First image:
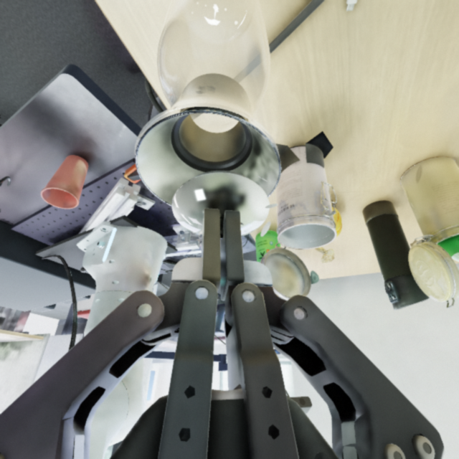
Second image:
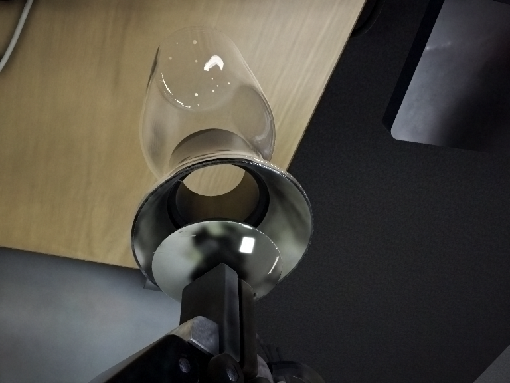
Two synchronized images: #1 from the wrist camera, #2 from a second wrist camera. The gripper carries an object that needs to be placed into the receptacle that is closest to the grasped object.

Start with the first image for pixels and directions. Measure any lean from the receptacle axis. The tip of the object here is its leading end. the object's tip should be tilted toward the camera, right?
yes
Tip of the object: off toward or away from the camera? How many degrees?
Away, 7°
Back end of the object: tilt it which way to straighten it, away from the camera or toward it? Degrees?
Away from the camera, 7°
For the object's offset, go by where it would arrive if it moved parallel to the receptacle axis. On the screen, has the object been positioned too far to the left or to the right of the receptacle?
It has been positioned too far to the right.
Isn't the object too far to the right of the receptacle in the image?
Yes
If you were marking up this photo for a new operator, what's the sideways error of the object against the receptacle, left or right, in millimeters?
Right, 8.0 mm
